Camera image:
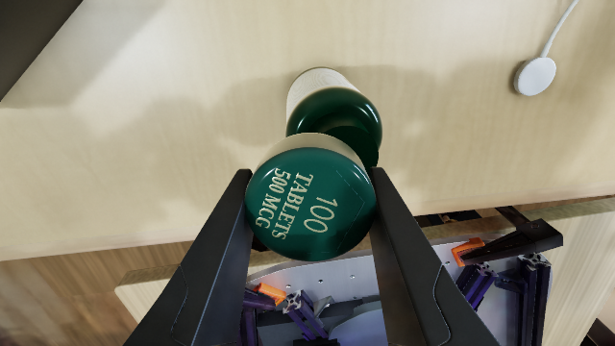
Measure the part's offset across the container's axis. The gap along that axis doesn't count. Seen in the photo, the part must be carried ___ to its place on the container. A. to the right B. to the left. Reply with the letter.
A

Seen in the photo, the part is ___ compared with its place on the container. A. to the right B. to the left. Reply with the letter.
B

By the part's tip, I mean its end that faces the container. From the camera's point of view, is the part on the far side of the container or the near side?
The near side

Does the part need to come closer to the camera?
No.

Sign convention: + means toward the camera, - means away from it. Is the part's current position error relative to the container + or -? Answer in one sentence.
The error is +.

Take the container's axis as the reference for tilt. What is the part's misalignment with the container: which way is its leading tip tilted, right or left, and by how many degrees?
Right, 3.6 degrees

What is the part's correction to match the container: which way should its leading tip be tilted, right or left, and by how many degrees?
Left, 3.6 degrees

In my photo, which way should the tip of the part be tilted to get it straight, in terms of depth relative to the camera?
Toward the camera

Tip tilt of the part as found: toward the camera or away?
As found, the tip is tilted 5.2° away from the camera.
